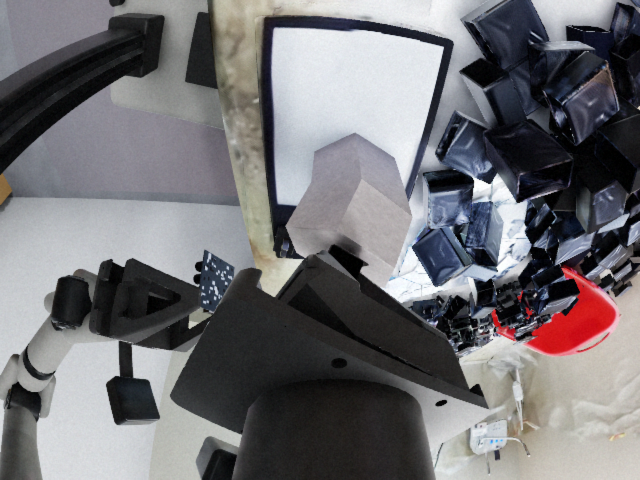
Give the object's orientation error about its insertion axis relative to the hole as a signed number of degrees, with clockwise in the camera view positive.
-8°
